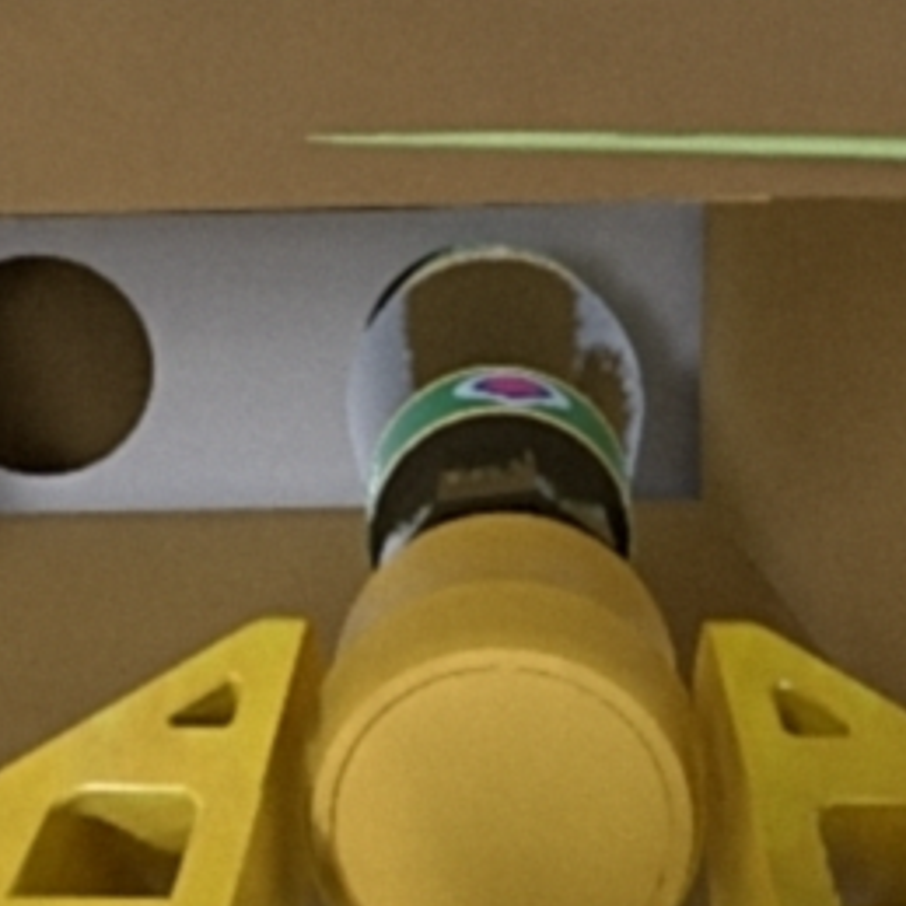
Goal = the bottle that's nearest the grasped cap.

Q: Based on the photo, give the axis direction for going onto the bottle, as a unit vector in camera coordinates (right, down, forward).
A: [0.01, -0.18, 0.98]

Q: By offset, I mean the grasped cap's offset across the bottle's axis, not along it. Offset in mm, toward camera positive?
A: -3.1 mm

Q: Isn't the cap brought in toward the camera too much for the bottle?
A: No

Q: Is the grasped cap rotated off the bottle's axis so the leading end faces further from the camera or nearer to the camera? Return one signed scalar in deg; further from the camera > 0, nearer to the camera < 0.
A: -1

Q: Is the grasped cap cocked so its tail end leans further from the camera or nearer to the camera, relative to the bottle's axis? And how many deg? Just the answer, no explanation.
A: Further, 1°

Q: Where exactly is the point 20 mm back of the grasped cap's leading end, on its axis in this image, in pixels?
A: (502, 755)

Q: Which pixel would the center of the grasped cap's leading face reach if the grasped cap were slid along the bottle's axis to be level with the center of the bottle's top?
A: (503, 639)

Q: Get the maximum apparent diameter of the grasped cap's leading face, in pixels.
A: 332 px

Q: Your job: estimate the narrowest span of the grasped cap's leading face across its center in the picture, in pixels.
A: 313 px

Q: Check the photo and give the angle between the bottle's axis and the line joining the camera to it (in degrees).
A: 17°

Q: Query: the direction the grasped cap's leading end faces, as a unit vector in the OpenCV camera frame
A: [0.03, -0.19, 0.98]

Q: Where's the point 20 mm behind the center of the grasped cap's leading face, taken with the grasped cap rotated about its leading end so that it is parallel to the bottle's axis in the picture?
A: (507, 752)

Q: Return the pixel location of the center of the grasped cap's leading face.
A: (504, 673)

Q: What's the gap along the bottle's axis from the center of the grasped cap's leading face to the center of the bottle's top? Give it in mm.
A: 10.9 mm

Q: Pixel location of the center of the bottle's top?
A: (502, 612)
